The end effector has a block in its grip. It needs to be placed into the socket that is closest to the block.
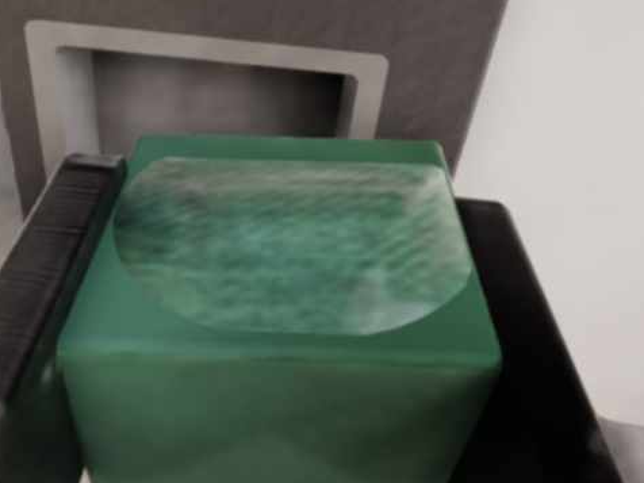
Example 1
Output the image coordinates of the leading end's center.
[286, 235]
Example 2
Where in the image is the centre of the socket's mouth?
[204, 173]
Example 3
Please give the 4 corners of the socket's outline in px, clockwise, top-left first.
[53, 44], [359, 75], [323, 274], [78, 251]
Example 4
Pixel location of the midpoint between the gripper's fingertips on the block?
[283, 236]
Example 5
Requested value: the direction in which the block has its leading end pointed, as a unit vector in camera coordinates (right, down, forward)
[0.05, -0.62, 0.78]
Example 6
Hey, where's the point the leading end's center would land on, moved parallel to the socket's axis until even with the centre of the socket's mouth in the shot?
[288, 175]
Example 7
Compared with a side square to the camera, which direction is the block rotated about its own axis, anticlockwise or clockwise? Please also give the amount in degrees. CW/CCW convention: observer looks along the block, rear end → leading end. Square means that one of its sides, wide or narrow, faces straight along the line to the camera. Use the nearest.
2° anticlockwise
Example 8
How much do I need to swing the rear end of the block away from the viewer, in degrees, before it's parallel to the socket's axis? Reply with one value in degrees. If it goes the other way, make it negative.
-1
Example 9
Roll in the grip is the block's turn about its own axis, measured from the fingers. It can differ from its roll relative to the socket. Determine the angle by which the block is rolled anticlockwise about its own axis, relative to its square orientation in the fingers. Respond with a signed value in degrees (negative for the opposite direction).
5
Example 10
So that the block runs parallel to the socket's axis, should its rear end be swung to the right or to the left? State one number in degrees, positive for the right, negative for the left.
1
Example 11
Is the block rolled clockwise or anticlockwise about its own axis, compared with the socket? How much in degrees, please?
5° anticlockwise
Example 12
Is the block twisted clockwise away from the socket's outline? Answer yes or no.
No
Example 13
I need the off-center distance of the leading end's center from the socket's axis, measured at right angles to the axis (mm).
13
